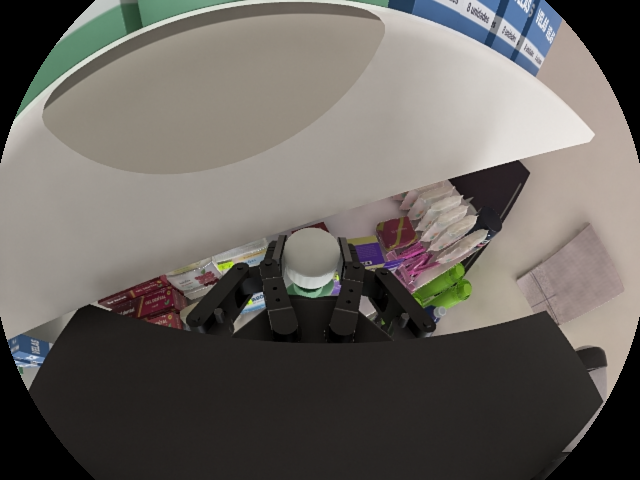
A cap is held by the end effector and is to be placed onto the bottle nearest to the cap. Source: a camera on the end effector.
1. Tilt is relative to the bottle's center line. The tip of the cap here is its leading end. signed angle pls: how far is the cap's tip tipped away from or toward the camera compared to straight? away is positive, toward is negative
+3.9°

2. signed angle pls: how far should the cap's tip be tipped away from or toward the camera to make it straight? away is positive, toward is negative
-3.9°

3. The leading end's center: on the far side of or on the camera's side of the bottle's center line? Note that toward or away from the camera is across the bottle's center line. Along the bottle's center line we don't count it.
Camera's side
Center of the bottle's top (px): [309, 277]
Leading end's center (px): [310, 265]
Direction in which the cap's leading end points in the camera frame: [-0.08, 0.42, 0.90]
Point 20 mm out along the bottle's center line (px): [309, 271]
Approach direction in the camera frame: [-0.08, 0.48, 0.87]
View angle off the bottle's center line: 19.2 degrees

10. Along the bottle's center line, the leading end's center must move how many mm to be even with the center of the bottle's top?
Unclear at this size: roughly 58 to 85 mm. A closer look would settle it.
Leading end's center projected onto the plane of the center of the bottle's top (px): [308, 288]
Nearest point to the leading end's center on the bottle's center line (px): [311, 252]
